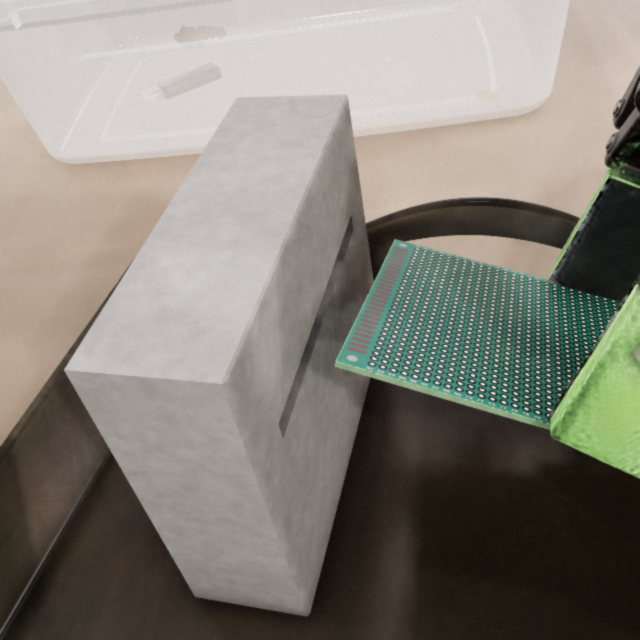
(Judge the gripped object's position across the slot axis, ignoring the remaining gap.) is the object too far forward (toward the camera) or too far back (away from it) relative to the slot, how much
too far forward, 3.4 mm

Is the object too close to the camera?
Yes.

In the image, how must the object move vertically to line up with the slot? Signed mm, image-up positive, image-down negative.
-6.4 mm

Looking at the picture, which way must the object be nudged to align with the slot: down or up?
Down

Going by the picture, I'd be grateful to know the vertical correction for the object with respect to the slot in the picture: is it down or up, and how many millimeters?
Down, 6.4 mm

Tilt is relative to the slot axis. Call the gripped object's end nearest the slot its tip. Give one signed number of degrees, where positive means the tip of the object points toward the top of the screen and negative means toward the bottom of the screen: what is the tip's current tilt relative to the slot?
13

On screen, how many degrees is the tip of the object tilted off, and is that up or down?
13°, up

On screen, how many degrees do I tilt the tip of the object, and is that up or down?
13°, down

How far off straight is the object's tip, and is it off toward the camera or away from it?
7°, toward the camera
